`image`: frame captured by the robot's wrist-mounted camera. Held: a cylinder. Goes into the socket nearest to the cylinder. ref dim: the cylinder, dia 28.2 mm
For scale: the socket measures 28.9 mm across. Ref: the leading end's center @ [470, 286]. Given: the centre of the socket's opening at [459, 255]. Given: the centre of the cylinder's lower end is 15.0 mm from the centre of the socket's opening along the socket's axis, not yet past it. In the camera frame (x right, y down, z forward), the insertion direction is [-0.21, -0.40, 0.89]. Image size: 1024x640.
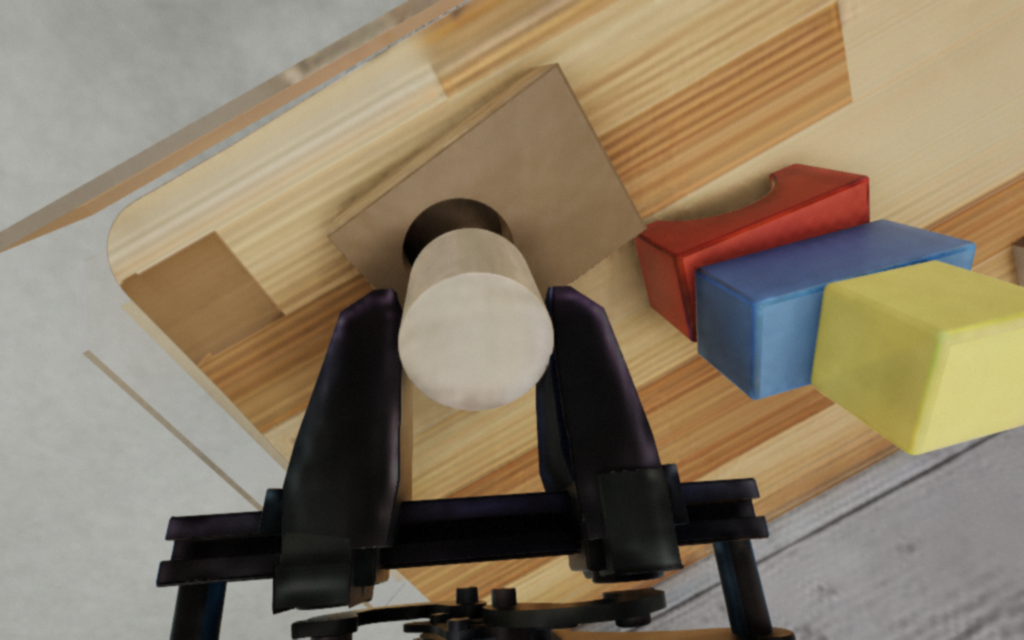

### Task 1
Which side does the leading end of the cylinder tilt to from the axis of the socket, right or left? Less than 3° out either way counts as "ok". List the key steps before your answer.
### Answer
Leading end at [470, 286]
20 mm back along its center line: [474, 323]
If it were straight, that would be at [484, 321]
The difference has a component of 9.5 px left
At about 5.07 px/mm, that's 9.5 / 5.07 = 1.9 mm
Its back end leans asin(1.9 / 20) = 5° that way, so its leading end points right
Answer: right

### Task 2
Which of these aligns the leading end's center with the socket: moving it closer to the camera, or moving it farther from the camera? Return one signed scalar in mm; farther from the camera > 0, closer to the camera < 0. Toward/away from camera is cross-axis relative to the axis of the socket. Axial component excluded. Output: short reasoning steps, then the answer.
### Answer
Leading end at [470, 286], socket at [459, 255]
Gap along the axis ≈ 15.0 mm
Pushed straight in, it lands at [463, 267]
Its miss has a component of 12.3 px farther from the camera
Scale that way ≈ 3.72 px/mm
Offset = 12.3 / 3.72 = 3.3 mm
Answer: -3.3
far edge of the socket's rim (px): [479, 303]
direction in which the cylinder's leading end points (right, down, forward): [-0.11, -0.42, 0.90]
